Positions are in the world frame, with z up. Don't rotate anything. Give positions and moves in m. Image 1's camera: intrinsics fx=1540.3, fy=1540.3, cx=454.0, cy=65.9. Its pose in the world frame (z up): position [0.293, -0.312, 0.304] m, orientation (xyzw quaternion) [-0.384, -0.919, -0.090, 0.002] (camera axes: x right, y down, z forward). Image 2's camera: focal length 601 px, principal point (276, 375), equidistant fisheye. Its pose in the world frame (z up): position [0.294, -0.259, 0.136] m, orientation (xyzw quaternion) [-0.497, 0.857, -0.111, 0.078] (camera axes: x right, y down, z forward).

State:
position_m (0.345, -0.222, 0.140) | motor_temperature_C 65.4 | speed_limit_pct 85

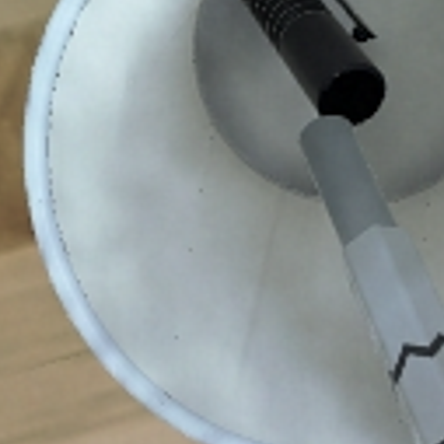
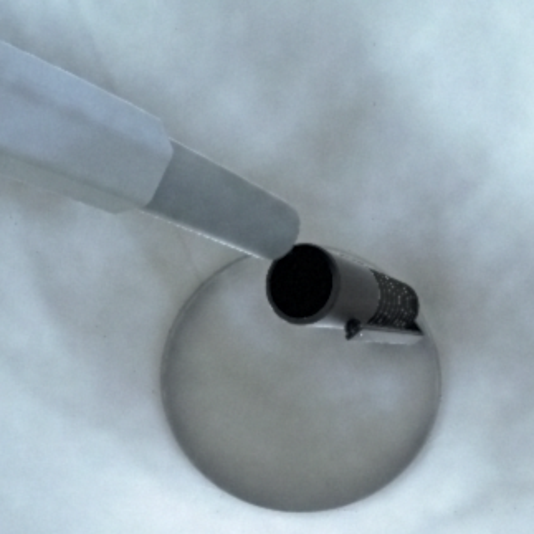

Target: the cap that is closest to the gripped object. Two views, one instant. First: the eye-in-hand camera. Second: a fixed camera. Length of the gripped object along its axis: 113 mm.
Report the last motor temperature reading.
65.4 C
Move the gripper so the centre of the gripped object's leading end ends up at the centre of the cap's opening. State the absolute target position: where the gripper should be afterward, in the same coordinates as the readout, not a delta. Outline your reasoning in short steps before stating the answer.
Now at (0.345, -0.222, 0.140)
Move by (-0.007, -0.001, -0.006)
x: 0.345 - 0.007 = 0.338
y: -0.222 - 0.001 = -0.223
z: 0.140 - 0.006 = 0.134
=> (0.338, -0.223, 0.134)
